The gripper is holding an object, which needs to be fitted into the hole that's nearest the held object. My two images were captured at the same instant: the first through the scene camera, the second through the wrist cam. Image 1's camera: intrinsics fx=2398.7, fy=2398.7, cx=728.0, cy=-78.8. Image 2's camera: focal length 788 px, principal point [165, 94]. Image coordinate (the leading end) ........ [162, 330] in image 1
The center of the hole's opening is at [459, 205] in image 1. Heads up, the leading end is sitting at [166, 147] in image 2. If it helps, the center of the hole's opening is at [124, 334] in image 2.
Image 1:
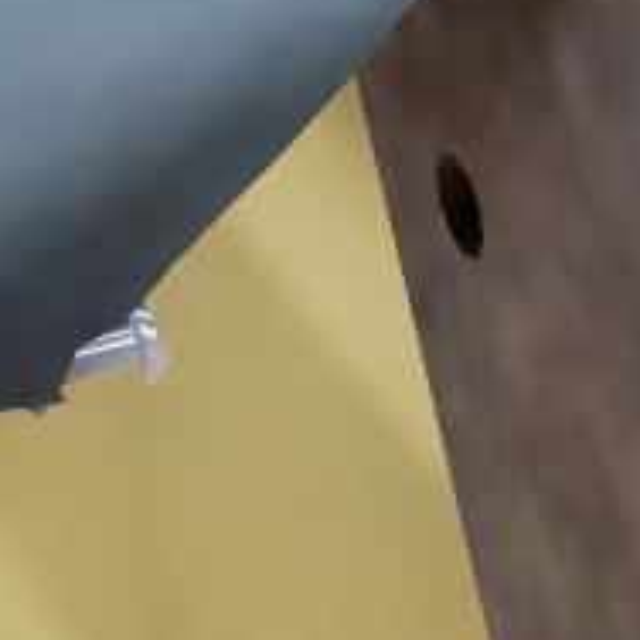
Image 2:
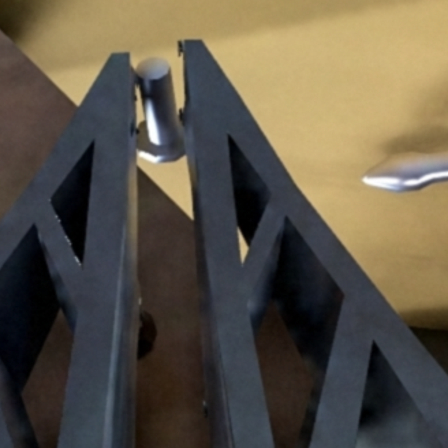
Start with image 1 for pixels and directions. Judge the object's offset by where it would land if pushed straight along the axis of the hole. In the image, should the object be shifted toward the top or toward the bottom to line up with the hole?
Toward the top
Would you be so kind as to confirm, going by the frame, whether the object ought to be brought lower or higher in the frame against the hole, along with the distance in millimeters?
Higher, 1.7 mm
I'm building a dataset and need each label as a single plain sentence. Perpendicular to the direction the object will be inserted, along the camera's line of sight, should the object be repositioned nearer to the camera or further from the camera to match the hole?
It should be repositioned nearer to the camera.
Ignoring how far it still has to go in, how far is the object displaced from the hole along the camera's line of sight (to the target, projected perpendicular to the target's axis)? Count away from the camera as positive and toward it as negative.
+10.3 mm
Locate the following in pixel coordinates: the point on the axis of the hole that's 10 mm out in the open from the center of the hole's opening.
[292, 257]
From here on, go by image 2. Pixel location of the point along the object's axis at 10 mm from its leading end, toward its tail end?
[152, 62]
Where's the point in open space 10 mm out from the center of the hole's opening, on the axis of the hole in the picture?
[105, 272]
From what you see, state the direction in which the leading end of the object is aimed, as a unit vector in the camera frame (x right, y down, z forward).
[0.11, 0.72, 0.68]
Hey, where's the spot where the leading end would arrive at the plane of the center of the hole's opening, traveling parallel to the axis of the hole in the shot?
[185, 253]
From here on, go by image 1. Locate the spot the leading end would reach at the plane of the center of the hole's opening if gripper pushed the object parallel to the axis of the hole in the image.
[413, 251]
